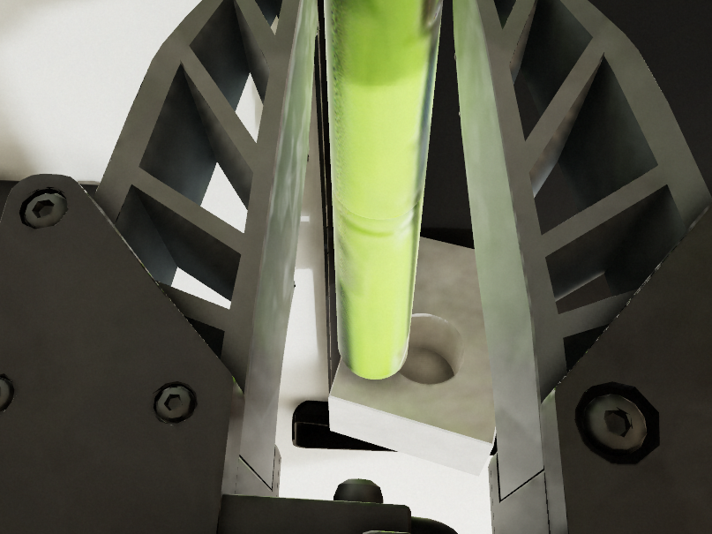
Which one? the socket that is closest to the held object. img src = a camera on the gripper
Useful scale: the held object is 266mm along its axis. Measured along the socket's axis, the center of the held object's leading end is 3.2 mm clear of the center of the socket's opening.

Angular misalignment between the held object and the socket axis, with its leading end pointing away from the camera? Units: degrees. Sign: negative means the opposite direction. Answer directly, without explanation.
-4
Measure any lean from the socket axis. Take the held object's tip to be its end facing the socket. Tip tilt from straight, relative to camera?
4° toward the camera.
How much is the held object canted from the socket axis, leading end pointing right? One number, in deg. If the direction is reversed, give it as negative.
1
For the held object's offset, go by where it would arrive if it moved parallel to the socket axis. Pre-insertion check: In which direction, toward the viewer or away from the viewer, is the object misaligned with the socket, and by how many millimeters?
Toward the viewer, 4.8 mm
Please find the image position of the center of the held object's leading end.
[373, 350]
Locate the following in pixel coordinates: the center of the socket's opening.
[425, 347]
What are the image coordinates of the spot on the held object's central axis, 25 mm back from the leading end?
[375, 302]
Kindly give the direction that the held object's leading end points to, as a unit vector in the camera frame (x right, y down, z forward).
[0.09, 0.63, 0.77]
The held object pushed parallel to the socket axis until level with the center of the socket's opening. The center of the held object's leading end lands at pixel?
[373, 355]
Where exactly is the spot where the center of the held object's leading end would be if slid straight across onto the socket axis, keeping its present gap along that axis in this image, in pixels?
[426, 343]
